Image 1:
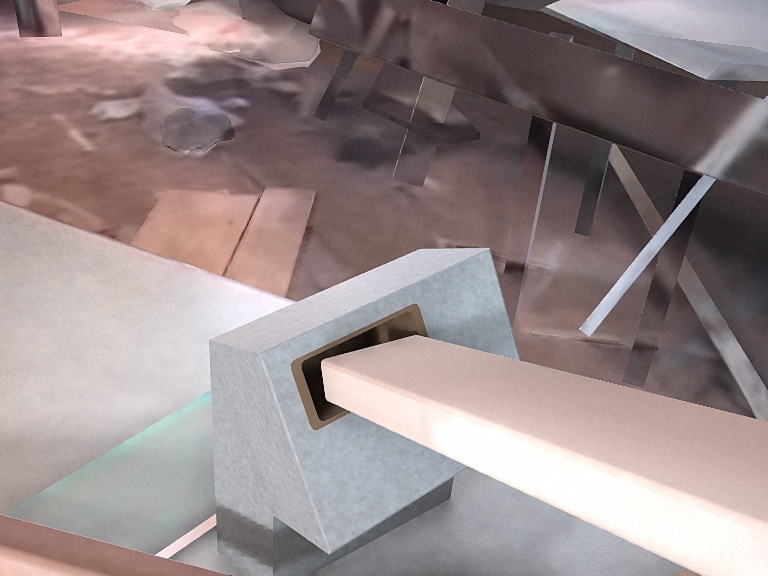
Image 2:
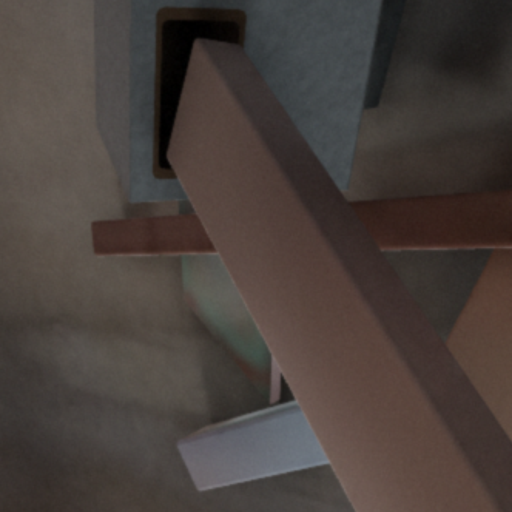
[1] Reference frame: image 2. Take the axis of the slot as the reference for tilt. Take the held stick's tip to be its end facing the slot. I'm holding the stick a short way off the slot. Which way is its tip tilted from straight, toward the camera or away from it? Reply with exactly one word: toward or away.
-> toward

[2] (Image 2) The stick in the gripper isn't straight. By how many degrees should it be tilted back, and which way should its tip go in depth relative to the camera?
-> 2.8°, tip away from the camera

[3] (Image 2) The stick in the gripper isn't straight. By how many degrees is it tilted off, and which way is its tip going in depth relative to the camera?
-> 2.8°, tip toward the camera

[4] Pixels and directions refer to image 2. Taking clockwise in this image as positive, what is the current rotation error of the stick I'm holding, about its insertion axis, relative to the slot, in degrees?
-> +10.0°

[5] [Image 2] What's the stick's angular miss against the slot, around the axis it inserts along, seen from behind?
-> 10.0 degrees clockwise

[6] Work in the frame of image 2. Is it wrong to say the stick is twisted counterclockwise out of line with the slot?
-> Yes
